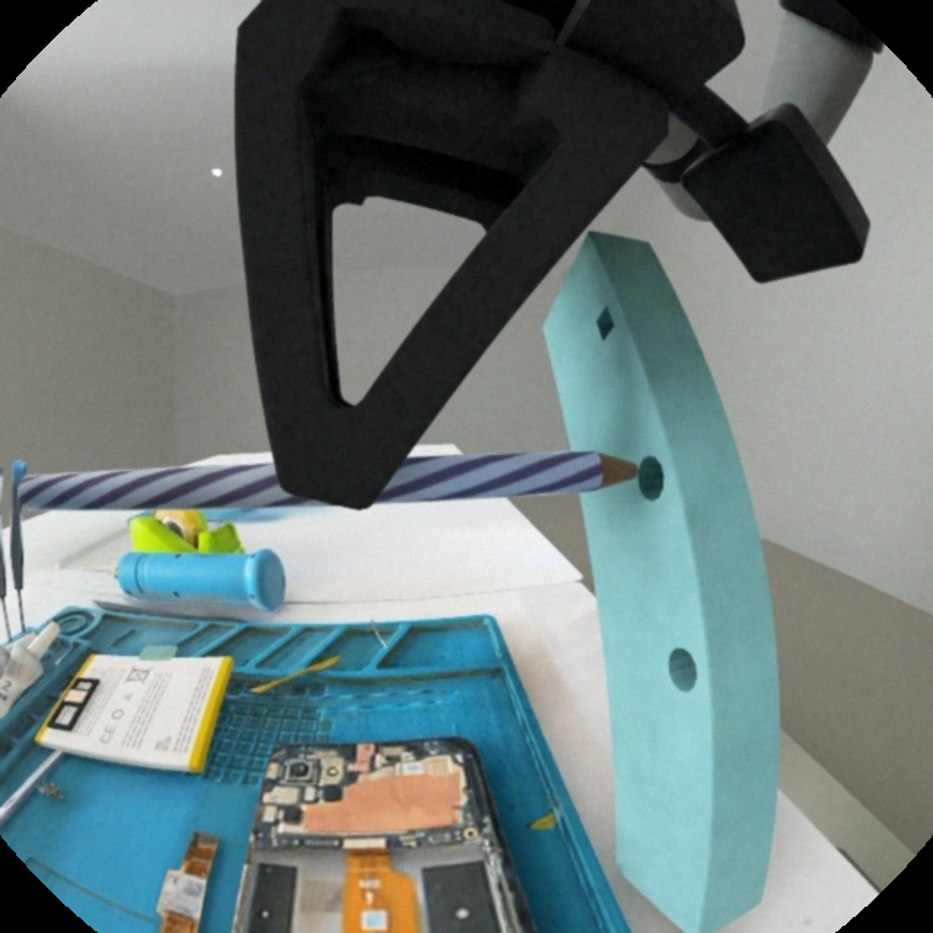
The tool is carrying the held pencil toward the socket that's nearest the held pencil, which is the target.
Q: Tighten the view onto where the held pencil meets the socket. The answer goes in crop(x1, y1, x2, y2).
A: crop(500, 400, 690, 590)
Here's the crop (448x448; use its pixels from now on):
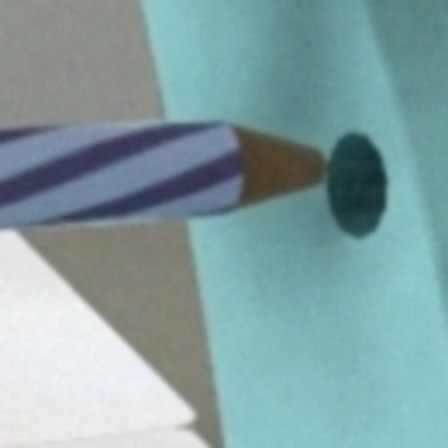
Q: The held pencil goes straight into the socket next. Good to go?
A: No. Move the held pencil 1.8 mm down in the image. Then guide it straight in.
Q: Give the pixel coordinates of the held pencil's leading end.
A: (317, 166)
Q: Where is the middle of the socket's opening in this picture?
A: (355, 185)
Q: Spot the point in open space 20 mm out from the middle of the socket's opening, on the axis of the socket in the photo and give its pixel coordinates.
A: (138, 202)
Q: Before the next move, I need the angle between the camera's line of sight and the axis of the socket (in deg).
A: 55°
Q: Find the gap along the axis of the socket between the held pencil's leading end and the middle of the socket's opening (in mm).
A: 4.0 mm
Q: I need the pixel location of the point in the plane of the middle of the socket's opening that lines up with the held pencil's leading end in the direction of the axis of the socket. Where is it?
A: (356, 163)
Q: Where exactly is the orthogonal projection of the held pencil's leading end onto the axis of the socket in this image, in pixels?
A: (316, 188)
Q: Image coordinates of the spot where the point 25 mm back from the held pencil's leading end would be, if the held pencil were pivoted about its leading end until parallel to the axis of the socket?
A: (23, 184)
